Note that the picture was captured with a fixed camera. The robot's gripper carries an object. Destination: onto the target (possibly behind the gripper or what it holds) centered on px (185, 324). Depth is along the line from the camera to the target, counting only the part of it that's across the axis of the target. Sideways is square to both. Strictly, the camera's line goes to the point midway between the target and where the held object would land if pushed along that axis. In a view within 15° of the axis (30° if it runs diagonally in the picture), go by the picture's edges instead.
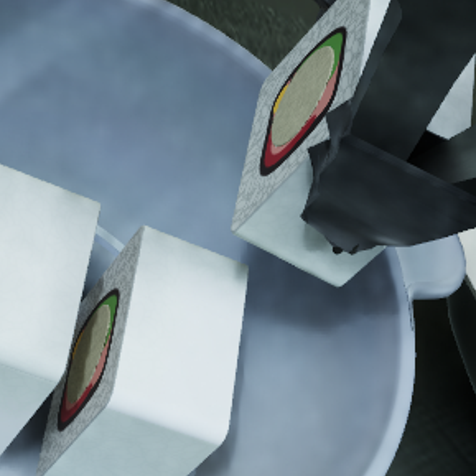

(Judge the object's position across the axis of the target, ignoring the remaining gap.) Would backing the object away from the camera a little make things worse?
Yes
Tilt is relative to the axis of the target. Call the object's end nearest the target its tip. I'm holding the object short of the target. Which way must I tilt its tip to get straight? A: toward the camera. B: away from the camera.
B
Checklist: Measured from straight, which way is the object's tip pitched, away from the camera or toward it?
The tip is pitched 2.8° toward the camera.
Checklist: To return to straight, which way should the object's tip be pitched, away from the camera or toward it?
The tip should be pitched 2.8° away from the camera.
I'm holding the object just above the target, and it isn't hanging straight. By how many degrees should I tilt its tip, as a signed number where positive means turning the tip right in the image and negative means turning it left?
2.8°
